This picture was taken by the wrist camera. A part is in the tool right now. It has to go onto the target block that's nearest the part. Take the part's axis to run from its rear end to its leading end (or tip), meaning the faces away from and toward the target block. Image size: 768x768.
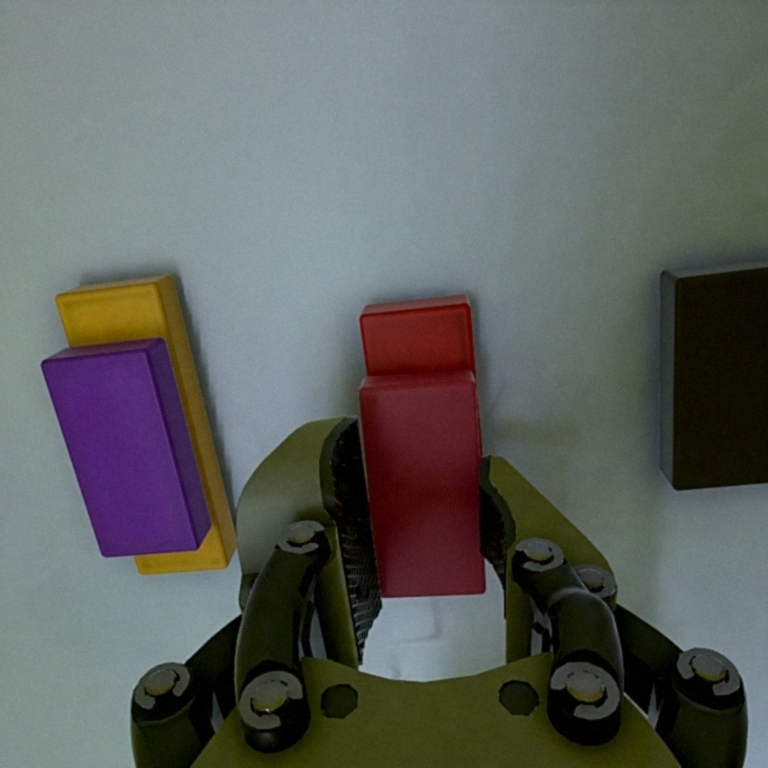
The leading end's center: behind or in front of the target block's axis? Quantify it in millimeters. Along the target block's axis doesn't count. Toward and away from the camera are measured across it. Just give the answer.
Behind, 16.7 mm
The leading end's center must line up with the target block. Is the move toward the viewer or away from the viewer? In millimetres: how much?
Toward, 16.7 mm
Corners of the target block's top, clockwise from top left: [356, 314], [471, 302], [488, 508], [385, 515]
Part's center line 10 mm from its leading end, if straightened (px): [424, 494]
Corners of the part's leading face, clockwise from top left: [362, 375], [472, 368], [482, 570], [381, 574]
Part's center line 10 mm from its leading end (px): [424, 491]
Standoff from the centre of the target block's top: 3.4 mm
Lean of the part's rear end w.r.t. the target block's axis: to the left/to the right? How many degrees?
Right, 0.2°
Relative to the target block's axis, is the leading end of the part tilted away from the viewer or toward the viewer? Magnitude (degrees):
Away, 4.8°
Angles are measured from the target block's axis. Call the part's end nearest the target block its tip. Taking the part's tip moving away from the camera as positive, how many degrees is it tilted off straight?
4.8°
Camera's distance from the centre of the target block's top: 17.7 cm
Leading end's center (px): [424, 476]
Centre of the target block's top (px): [425, 416]
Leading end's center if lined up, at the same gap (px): [425, 420]
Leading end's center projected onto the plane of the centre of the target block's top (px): [424, 470]
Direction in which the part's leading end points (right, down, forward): [0.06, -0.26, 0.96]
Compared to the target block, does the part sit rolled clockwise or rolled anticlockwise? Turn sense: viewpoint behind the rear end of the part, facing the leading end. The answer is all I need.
Clockwise
